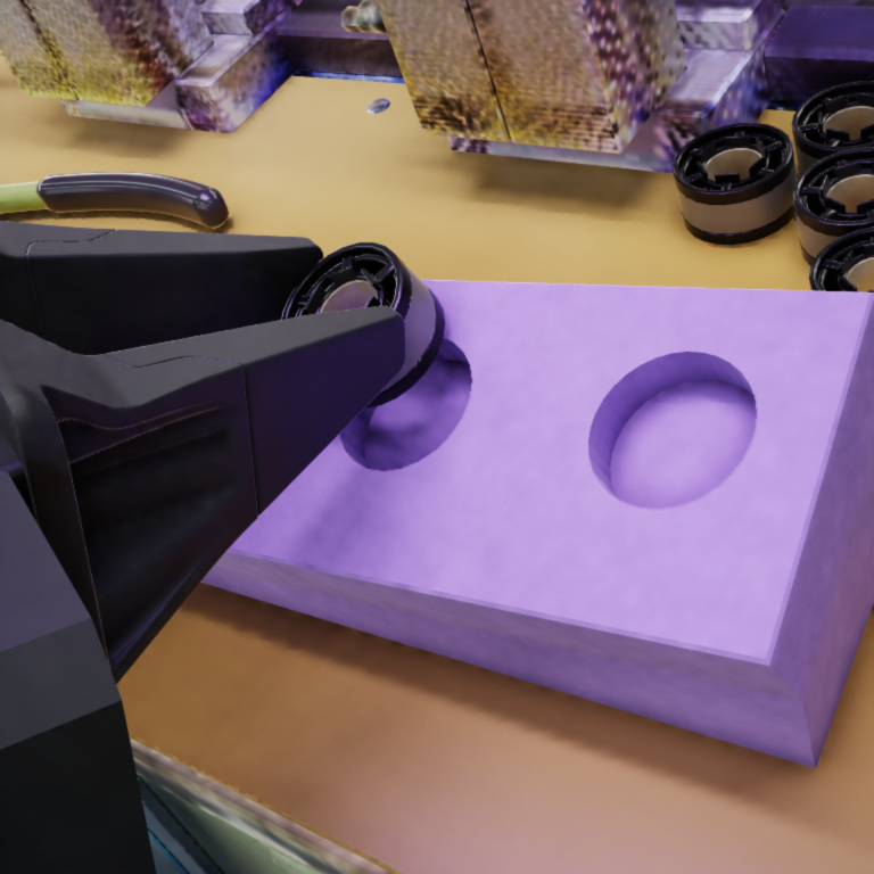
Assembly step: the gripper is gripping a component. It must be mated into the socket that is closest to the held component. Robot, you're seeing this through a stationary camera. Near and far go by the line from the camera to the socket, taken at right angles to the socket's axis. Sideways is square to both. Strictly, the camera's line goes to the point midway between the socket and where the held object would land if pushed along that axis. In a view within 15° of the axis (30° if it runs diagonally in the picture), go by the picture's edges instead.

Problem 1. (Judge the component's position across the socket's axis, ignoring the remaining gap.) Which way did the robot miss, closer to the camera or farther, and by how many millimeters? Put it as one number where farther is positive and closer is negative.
+12 mm
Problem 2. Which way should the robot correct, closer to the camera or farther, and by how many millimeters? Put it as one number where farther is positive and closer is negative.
-12 mm
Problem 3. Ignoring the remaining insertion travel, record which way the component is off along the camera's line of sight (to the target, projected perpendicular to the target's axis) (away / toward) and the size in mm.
Away, 12 mm
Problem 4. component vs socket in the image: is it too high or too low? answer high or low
high
